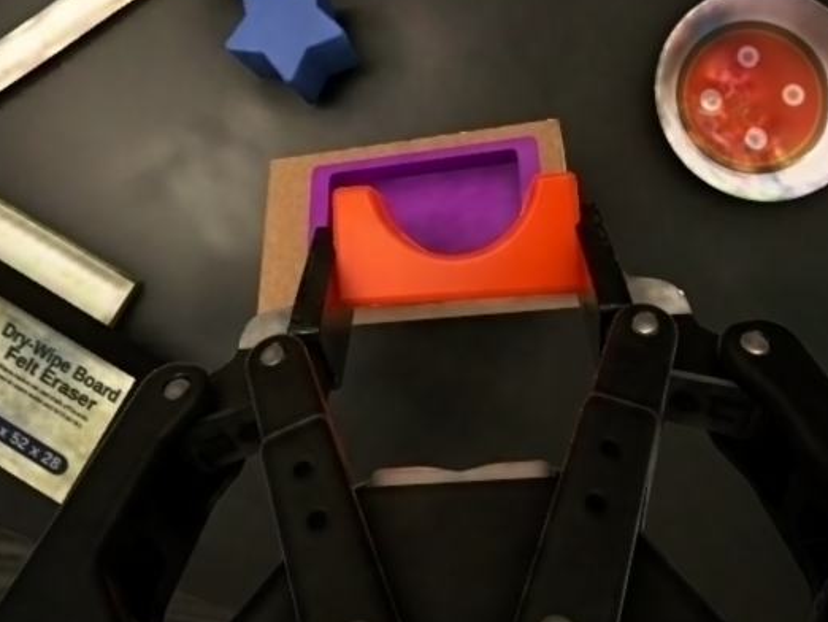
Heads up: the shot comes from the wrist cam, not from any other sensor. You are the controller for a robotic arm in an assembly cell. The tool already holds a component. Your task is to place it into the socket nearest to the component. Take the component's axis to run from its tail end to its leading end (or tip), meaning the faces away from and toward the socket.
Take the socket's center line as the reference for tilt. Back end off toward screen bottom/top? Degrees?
Toward screen bottom, 13°

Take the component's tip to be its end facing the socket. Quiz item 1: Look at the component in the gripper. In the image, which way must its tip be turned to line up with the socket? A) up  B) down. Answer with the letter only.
B

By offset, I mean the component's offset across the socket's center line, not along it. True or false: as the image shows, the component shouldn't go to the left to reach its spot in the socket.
False

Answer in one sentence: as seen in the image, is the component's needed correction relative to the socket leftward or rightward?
Its needed correction is leftward.

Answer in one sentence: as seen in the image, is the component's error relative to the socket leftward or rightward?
Its error is rightward.

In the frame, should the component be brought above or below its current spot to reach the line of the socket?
Above

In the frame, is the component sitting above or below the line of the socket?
Below

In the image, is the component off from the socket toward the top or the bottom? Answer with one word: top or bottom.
bottom

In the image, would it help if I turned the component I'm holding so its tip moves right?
Yes
